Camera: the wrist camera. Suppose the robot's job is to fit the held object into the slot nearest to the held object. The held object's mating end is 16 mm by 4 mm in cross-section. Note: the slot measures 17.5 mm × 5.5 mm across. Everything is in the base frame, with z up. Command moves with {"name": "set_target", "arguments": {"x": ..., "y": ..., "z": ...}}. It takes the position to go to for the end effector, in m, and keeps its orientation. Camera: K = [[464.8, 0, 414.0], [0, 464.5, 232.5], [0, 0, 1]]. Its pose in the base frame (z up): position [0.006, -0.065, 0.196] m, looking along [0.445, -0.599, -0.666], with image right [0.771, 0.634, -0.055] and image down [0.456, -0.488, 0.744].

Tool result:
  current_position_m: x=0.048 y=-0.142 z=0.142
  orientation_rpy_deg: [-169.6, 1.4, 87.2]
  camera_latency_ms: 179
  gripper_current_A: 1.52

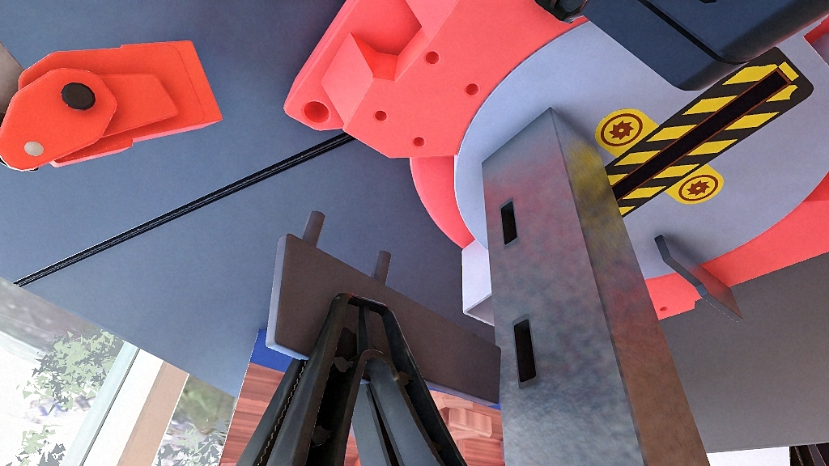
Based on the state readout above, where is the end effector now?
x=0.048 y=-0.142 z=0.142
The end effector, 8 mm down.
{"name": "set_target", "arguments": {"x": 0.048, "y": -0.142, "z": 0.134}}
